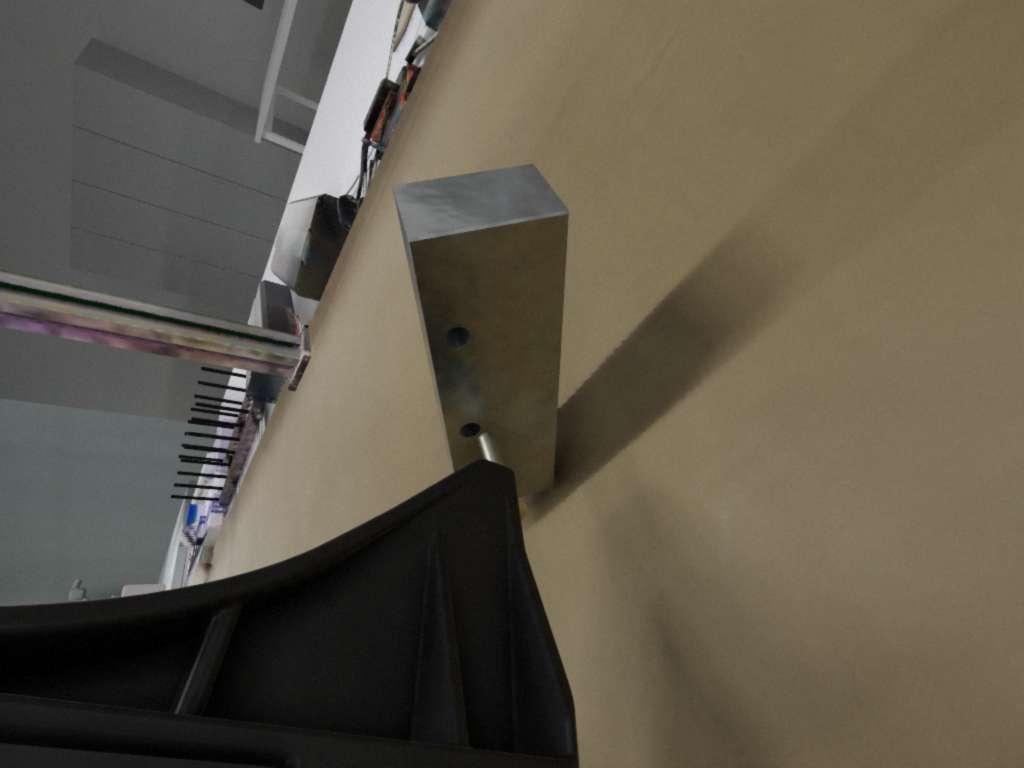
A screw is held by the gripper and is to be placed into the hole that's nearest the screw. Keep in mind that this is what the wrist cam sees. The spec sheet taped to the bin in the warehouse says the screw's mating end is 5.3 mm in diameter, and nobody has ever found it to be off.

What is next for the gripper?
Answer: Tilt the screw's back end 10 degrees towards the camera, pivoting on its leading end. Move the screw 4.0 mm left and 0.6 mm away from the camera. Then guide it straight in.
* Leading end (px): (484, 435)
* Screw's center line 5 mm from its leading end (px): (489, 449)
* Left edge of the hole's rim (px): (459, 433)
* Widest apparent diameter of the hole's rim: 21 px
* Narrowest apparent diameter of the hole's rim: 13 px
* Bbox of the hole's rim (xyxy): [459, 423, 480, 437]
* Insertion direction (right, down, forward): [-0.28, -0.69, 0.66]

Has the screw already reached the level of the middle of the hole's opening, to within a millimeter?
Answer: No
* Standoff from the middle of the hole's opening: 4.5 mm
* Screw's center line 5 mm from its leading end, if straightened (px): (489, 447)
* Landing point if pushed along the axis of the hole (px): (481, 425)
